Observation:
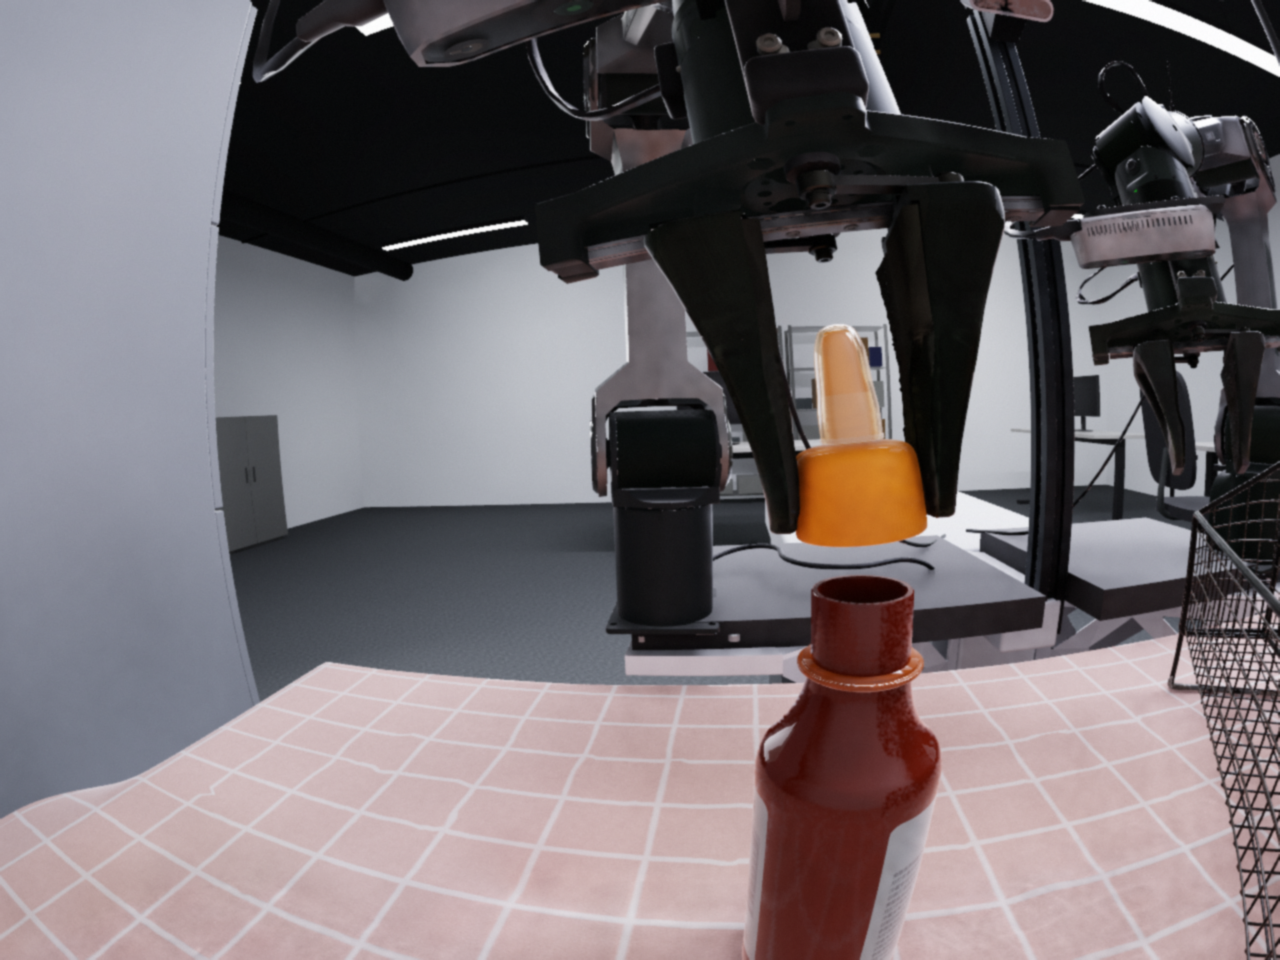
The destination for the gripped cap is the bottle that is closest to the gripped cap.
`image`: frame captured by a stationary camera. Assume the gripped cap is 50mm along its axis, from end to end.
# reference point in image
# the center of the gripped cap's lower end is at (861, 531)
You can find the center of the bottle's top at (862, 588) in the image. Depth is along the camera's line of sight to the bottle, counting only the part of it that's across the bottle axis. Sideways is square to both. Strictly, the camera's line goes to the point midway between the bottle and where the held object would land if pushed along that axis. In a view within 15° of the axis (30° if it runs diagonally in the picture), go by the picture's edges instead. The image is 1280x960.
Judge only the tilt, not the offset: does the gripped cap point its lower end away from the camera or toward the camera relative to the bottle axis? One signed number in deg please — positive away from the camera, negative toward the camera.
0
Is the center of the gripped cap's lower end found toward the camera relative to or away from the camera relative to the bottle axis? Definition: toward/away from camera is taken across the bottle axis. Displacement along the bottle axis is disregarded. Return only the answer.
Away
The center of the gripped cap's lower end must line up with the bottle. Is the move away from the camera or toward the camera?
Toward
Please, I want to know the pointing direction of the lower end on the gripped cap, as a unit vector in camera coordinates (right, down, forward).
[0.13, 0.99, 0.08]
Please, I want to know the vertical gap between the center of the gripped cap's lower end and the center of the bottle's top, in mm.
12.6 mm
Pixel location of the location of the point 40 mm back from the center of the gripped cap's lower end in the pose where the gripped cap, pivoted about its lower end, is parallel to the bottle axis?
(858, 363)
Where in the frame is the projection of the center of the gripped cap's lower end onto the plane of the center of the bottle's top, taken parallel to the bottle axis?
(860, 582)
